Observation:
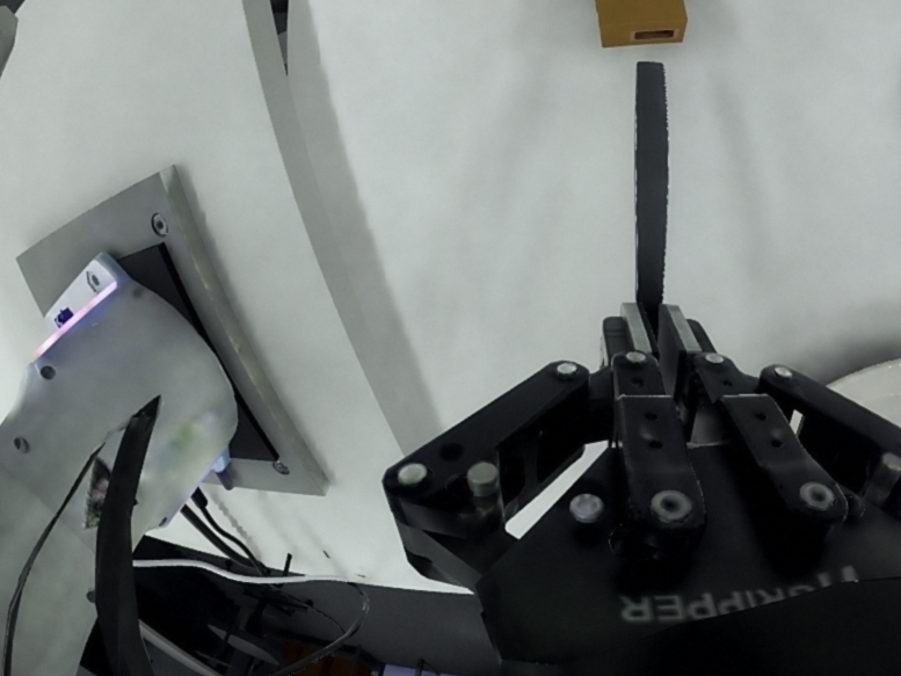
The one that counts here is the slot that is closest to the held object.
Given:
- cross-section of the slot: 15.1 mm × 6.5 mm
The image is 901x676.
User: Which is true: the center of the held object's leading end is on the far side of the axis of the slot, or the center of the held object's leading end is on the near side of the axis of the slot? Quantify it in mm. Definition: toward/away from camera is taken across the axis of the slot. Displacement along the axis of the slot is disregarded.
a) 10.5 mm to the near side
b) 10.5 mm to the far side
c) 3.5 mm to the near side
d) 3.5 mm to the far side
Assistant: c
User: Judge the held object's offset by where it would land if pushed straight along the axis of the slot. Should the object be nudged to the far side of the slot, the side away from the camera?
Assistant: Yes
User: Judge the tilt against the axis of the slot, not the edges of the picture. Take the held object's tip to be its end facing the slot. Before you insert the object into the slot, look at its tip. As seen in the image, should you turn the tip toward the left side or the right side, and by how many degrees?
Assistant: The left side, 7 degrees
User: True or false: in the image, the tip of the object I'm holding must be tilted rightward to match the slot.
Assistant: False
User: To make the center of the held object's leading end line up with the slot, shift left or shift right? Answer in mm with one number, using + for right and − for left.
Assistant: 3.4
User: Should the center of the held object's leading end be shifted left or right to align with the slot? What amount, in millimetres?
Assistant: right, 3.4 mm
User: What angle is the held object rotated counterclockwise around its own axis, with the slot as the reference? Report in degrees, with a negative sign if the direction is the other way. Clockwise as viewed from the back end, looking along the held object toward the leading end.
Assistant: -5
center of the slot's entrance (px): (654, 34)
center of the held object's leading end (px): (650, 63)
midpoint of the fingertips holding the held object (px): (646, 328)
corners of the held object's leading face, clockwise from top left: (636, 60), (664, 62), (663, 66), (636, 64)
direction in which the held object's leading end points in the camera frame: [0.02, -0.99, -0.11]
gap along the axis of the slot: 14.1 mm
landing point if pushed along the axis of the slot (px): (644, 31)
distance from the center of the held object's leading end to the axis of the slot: 4.9 mm
